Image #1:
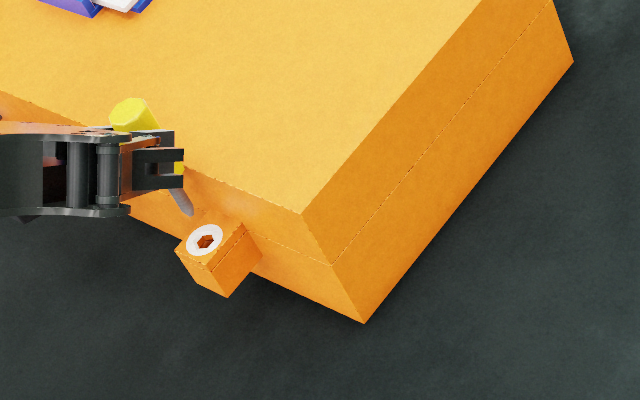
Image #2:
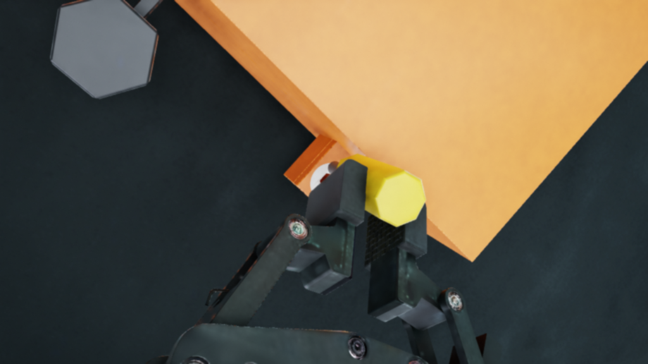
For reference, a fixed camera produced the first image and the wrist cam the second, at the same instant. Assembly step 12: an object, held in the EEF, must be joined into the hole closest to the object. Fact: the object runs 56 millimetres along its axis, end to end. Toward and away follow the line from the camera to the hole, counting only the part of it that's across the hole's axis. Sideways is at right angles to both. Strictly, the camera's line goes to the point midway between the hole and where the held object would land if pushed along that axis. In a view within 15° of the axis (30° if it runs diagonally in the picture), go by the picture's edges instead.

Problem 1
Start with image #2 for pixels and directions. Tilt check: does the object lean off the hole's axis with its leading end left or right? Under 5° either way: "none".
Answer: none

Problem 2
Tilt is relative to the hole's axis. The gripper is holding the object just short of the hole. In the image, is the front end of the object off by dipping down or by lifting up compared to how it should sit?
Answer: down

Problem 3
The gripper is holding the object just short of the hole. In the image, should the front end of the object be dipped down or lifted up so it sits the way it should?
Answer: up

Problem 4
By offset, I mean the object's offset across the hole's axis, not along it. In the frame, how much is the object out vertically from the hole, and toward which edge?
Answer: 8 mm, toward the top edge
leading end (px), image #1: (191, 214)
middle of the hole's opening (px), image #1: (204, 240)
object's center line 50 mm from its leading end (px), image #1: (133, 122)
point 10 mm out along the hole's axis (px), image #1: (193, 223)
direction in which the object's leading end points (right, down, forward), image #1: [0.35, 0.66, 0.66]
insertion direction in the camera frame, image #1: [0.36, 0.64, 0.68]
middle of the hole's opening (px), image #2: (329, 182)
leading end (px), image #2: (330, 166)
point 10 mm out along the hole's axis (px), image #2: (338, 188)
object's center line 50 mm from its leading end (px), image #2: (391, 194)
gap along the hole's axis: 7 mm
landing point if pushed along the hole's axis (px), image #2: (324, 162)
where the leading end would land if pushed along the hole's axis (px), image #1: (199, 226)

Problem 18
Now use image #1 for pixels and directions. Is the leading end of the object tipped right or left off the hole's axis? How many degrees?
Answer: left, 1°
